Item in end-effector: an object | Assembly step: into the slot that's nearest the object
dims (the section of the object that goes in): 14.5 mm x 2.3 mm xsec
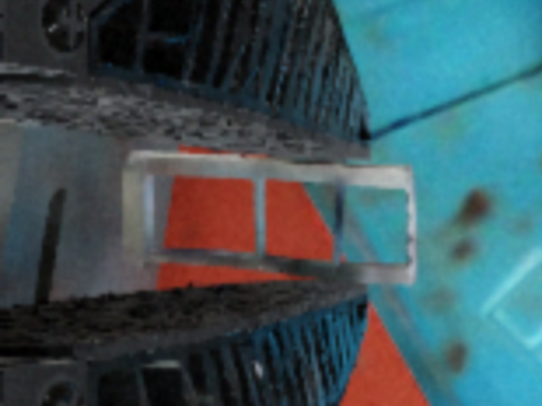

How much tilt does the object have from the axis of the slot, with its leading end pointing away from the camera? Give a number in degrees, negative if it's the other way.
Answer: 18
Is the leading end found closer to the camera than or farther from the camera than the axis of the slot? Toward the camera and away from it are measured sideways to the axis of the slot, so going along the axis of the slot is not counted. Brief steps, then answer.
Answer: Leading end at [125, 206], slot at [46, 267]
Gap along the axis ≈ 5.6 mm
Pushed straight in, it lands at [76, 198]
Its miss has a component of 16.1 px farther from the camera
Scale that way ≈ 2.16 px/mm
Offset = 16.1 / 2.16 = 7.5 mm
Answer: farther
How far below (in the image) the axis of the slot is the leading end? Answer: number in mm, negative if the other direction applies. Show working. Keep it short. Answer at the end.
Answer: Leading end at [125, 206], slot at [46, 267]
Gap along the axis ≈ 5.6 mm
Pushed straight in, it lands at [76, 198]
Its miss has a component of 73.3 px up in the image
Scale that way ≈ 8.38 px/mm
Offset = 73.3 / 8.38 = 8.7 mm
Answer: -8.7
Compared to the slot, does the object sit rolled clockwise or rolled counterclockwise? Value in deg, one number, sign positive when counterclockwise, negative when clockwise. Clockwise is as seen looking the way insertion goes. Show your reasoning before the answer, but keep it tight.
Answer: Across its leading end, its midline runs from [125, 261] to [125, 151]
Matched to the slot, that would run from [124, 261] to [126, 151]
So it's rolled about 2° counterclockwise
Answer: 2
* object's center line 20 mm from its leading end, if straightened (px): [296, 236]
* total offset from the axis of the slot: 11.5 mm
